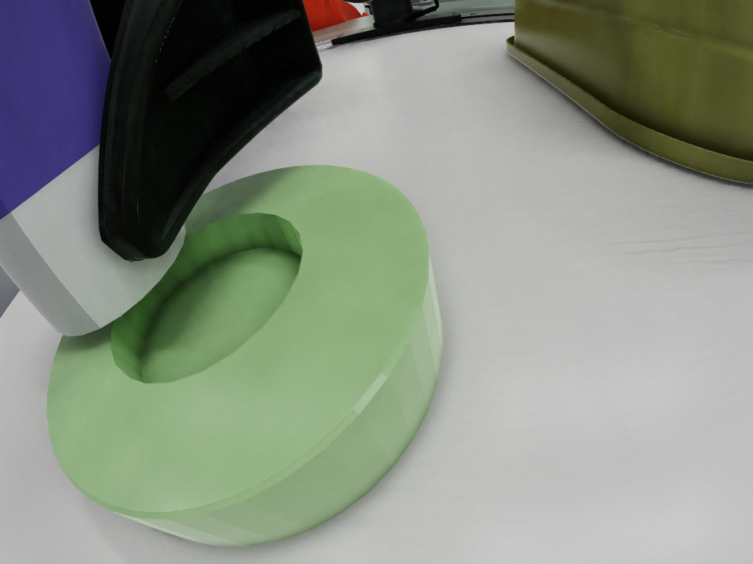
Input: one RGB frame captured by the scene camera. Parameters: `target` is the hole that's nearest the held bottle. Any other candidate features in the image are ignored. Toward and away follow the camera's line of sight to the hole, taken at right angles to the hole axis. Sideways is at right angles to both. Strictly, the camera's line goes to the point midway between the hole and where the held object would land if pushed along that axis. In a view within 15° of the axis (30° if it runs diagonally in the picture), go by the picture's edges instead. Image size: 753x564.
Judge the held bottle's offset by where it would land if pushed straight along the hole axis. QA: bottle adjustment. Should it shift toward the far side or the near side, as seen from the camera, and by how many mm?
Near side, 28.9 mm

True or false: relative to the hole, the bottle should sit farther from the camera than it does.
False

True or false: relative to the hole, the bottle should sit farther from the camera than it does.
False

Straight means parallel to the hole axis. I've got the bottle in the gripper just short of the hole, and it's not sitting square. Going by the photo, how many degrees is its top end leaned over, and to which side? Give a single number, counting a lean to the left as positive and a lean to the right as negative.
-2°

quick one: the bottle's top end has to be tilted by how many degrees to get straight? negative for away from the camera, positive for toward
-4°

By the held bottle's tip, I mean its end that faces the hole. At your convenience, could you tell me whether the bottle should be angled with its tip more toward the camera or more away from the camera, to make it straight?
Toward

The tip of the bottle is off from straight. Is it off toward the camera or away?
away

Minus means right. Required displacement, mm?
-14.8 mm
